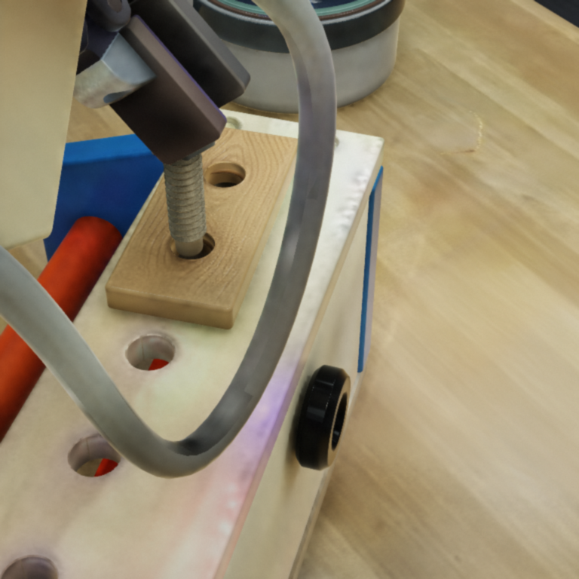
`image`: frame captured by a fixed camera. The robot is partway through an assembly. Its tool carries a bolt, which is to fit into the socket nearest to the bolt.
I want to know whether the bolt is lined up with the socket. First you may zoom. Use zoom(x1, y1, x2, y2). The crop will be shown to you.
zoom(100, 140, 270, 310)
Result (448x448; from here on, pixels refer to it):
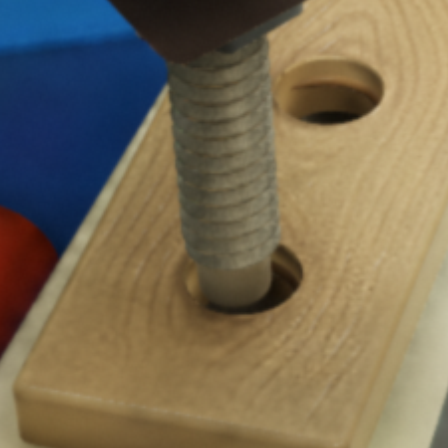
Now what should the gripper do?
Shift the bolt 1.0 mm right and 4.0 mm away from the camera. Then push it straight in.
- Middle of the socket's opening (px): (243, 275)
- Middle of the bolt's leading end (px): (235, 286)
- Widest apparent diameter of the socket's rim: 115 px
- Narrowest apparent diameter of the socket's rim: 76 px
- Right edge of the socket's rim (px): (300, 271)
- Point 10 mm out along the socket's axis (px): (238, 210)
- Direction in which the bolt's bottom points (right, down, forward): [0.00, 0.71, 0.70]
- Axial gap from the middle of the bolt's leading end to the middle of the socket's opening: 1.9 mm
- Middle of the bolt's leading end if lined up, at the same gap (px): (242, 262)
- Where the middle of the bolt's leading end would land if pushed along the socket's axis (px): (236, 298)
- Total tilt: 1 deg
